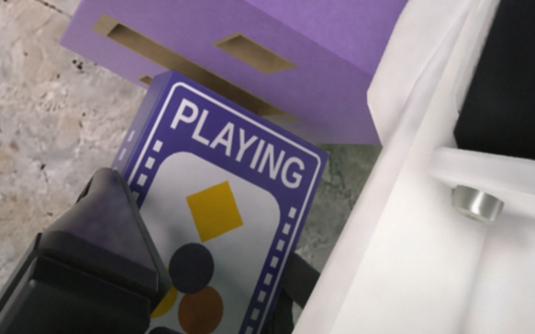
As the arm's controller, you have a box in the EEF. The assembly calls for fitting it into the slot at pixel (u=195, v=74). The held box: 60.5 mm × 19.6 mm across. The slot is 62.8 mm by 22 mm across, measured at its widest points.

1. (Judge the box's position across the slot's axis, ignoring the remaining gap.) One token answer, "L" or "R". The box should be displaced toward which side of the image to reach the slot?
L

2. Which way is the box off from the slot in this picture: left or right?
right

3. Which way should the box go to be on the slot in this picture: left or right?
left
